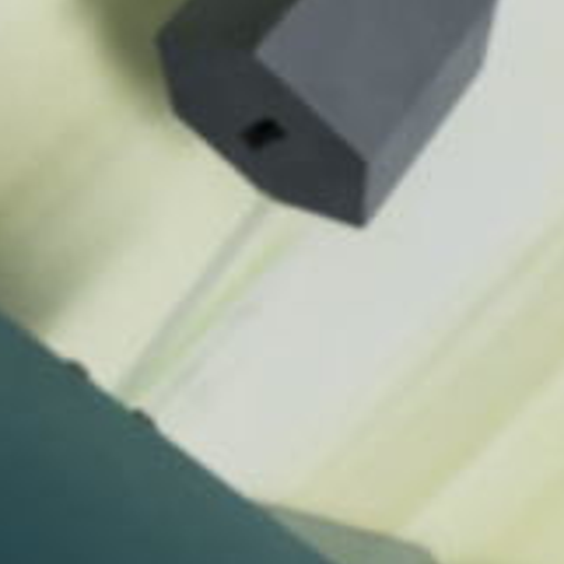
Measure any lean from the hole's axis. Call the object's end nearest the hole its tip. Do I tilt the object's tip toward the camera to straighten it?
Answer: No.
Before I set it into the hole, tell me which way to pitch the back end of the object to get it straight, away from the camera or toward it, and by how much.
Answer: Toward the camera by 8°
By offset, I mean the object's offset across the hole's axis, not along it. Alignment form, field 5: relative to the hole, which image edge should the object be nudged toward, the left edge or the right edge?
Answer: Left edge
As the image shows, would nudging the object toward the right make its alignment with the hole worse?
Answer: Yes
